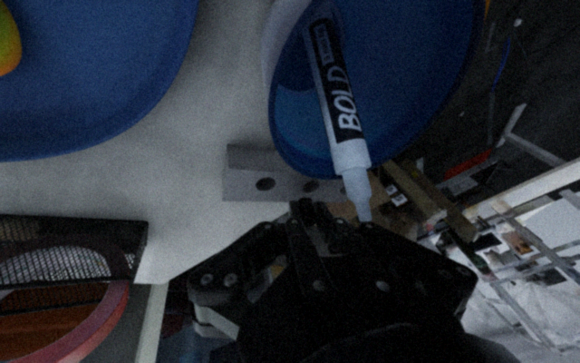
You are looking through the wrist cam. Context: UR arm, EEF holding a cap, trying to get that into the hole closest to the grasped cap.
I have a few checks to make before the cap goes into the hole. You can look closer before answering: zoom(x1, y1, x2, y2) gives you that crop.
zoom(240, 160, 340, 260)
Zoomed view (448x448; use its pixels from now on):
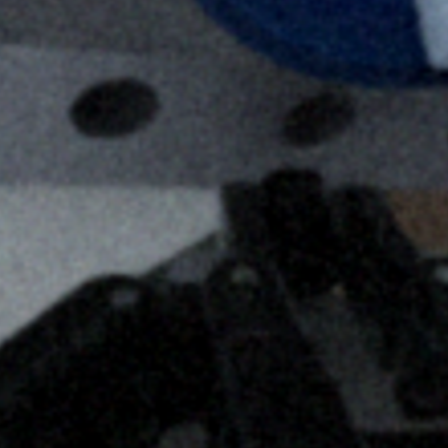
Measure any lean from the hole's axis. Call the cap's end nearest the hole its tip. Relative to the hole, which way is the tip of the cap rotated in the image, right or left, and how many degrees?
Right, 13 degrees
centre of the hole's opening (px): (319, 121)
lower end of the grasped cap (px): (290, 184)
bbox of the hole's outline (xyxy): [281, 93, 356, 146]
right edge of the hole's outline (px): (357, 105)
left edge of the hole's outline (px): (281, 136)
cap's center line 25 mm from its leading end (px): (302, 292)
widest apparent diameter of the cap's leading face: 69 px
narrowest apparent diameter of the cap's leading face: 33 px
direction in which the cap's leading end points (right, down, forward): [-0.04, -0.81, 0.59]
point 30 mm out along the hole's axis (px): (368, 231)
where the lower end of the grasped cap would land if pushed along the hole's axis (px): (275, 145)
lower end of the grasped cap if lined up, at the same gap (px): (336, 159)
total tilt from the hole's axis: 13°
